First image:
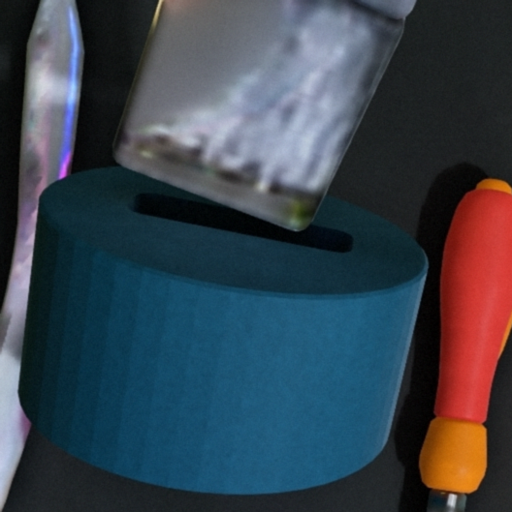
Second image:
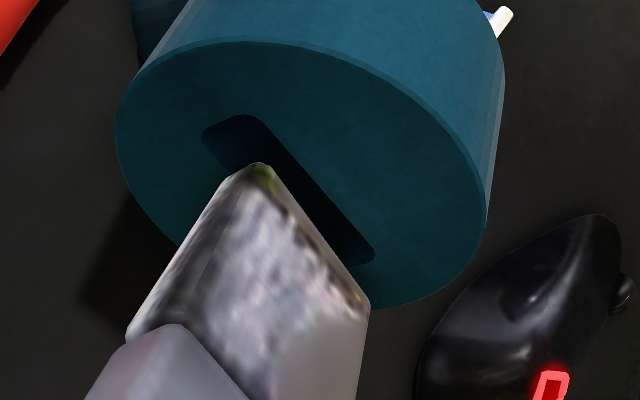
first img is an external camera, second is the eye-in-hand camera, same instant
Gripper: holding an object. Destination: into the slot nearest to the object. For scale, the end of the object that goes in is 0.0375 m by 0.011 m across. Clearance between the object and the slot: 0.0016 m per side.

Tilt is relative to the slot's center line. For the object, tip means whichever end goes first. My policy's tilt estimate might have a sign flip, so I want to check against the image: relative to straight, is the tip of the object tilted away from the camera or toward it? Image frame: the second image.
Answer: The tip is tilted away from the camera.

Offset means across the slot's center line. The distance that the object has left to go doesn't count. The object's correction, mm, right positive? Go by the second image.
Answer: -4 mm

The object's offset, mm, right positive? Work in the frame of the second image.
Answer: 4 mm

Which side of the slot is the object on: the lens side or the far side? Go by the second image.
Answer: the far side

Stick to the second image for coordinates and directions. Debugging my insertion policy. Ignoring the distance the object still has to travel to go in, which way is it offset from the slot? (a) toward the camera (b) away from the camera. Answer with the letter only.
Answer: b
